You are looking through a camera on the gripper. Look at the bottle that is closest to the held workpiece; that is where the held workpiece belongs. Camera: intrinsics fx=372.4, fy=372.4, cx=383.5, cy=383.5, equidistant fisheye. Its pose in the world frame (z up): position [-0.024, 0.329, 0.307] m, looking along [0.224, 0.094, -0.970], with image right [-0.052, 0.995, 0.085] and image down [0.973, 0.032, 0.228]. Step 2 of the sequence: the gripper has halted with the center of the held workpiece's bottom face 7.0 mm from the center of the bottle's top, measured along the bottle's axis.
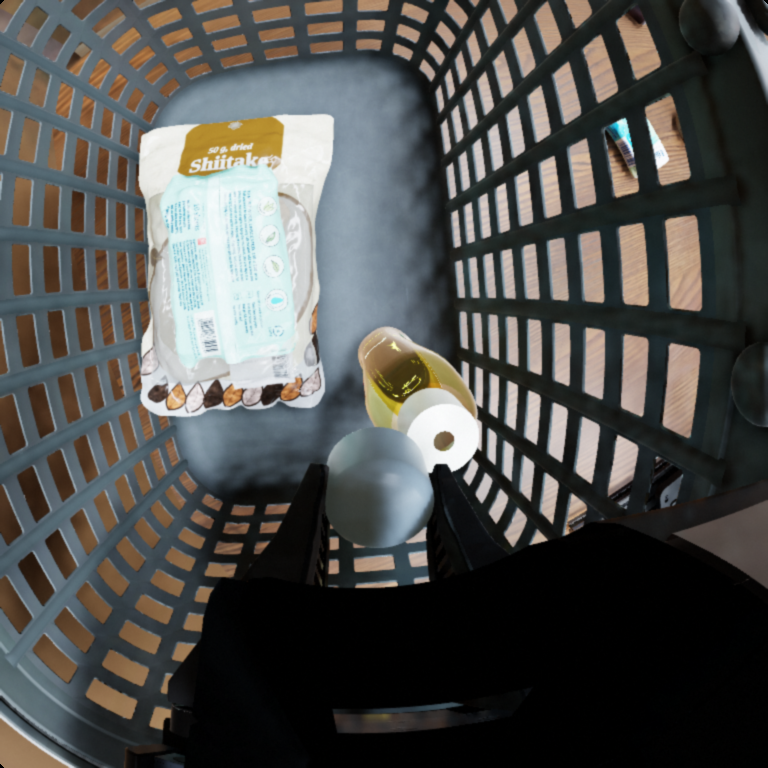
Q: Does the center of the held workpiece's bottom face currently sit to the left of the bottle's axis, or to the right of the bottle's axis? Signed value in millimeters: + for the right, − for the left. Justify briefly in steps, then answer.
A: Leading end at (375, 470), bottle at (443, 441)
Gap along the axis ≈ 7.0 mm
Pushed straight on, it lands at (374, 461)
Its miss has a component of 72.2 px to the left
Scale that way ≈ 2.77 px/mm
Offset = 72.2 / 2.77 = 26.1 mm
So: -26.1
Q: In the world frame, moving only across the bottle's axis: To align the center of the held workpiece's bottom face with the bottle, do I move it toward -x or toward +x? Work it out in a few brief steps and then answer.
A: Move to the right ≈ 26.1 mm, along [-0.39, 0.92, 0.00]
Move away from the viewer ≈ 2.0 mm, along [0.92, 0.39, 0.00]
x: 26.1 × -0.39 + 2.0 × 0.92 = -8.3 mm
So: -x
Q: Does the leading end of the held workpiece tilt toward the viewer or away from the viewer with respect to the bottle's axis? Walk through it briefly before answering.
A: Leading end at (375, 470)
20 mm back along its center line: (379, 506)
If it were straight, that would be at (380, 500)
The difference has a component of 6.2 px away from the viewer
At about 2.85 px/mm, that's 6.2 / 2.85 = 2.2 mm
Its back end leans asin(2.2 / 20) = 6° that way, so its leading end points toward the viewer
So: toward
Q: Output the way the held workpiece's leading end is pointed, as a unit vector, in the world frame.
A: [-0.12, 0.00, -0.99]
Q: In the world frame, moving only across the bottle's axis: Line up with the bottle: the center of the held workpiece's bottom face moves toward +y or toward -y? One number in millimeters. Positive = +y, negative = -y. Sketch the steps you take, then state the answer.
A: Move to the right ≈ 26.1 mm, along [-0.39, 0.92, 0.00]
Move away from the viewer ≈ 2.0 mm, along [0.92, 0.39, 0.00]
y: 26.1 × 0.92 + 2.0 × 0.39 = 24.8 mm
So: 24.8
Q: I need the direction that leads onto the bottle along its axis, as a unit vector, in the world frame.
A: [0.00, 0.00, -1.00]
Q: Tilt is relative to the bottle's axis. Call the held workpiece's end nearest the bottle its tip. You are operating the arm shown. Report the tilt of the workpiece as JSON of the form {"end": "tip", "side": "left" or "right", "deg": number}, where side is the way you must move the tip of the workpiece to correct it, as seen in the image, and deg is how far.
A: {"end": "tip", "side": "left", "deg": 3}
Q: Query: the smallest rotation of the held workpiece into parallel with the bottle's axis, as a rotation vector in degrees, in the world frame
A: [0, -7, 0]
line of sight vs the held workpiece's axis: 33°
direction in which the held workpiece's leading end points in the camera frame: [-0.08, -0.34, 0.94]
